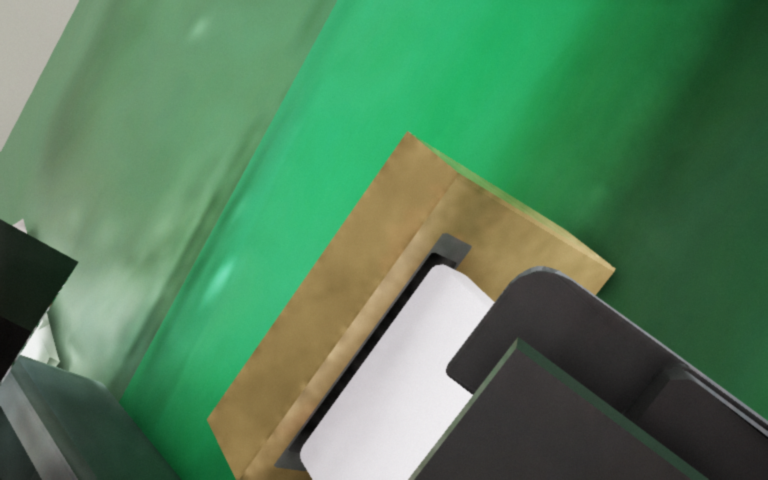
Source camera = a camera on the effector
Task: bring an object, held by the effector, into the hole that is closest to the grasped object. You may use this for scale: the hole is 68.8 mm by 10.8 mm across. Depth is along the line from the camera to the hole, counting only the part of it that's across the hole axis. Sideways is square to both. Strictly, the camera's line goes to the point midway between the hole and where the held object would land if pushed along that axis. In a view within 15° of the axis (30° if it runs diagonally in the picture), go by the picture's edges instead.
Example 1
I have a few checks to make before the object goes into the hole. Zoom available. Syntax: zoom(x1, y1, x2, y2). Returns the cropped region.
zoom(210, 150, 540, 480)
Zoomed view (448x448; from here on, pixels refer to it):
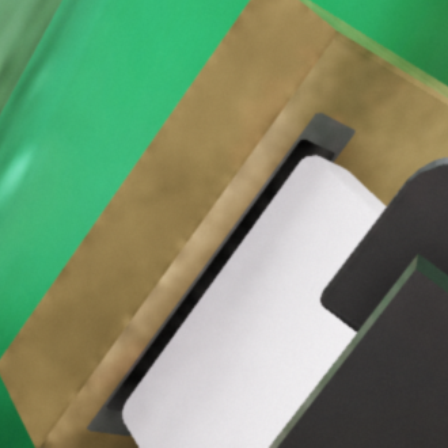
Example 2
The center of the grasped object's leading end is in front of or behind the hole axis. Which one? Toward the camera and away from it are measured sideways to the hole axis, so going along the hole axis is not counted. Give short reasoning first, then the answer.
Leading end at (225, 288), hole at (218, 283)
Gap along the axis ≈ 0.7 mm
Pushed straight in, it lands at (223, 286)
Its miss has a component of 5.7 px away from the viewer
Scale that way ≈ 3.12 px/mm
Offset = 5.7 / 3.12 = 1.8 mm
Final answer: Behind
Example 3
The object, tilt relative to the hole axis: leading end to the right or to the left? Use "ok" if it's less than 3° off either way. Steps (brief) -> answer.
Leading end at (225, 288)
20 mm back along its center line: (278, 354)
If it were straight, that would be at (277, 355)
The difference has a component of 1.4 px to the right
At about 5.38 px/mm, that's 1.4 / 5.38 = 0.3 mm
Its tail end leans asin(0.3 / 20) = 1° that way, so its leading end points to the left
Final answer: ok
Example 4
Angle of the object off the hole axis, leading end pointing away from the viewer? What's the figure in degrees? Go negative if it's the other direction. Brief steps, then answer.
If it were straight, the object would be seen about 52° from end-on
It's seen about 52° from end-on
Its tail end leans 52 - 52 = 0°
Final answer: 0
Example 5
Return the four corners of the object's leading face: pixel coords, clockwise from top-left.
(306, 150), (335, 163), (151, 414), (118, 409)
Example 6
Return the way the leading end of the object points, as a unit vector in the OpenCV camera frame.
[-0.50, -0.51, 0.70]
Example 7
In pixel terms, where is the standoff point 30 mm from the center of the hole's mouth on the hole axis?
(298, 387)
